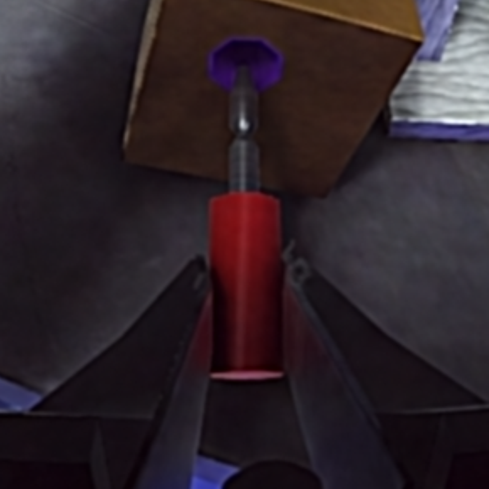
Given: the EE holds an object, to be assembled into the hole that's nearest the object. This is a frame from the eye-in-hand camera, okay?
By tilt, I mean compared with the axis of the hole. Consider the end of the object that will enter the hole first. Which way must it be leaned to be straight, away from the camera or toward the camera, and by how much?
Away from the camera, 16°
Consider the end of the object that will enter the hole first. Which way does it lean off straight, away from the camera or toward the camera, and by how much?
Toward the camera, 16°
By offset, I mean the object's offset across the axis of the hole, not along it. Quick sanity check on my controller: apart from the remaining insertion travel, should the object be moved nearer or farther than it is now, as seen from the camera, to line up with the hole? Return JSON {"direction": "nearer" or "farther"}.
{"direction": "farther"}
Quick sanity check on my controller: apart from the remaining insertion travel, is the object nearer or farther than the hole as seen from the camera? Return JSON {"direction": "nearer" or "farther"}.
{"direction": "nearer"}
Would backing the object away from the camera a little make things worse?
No
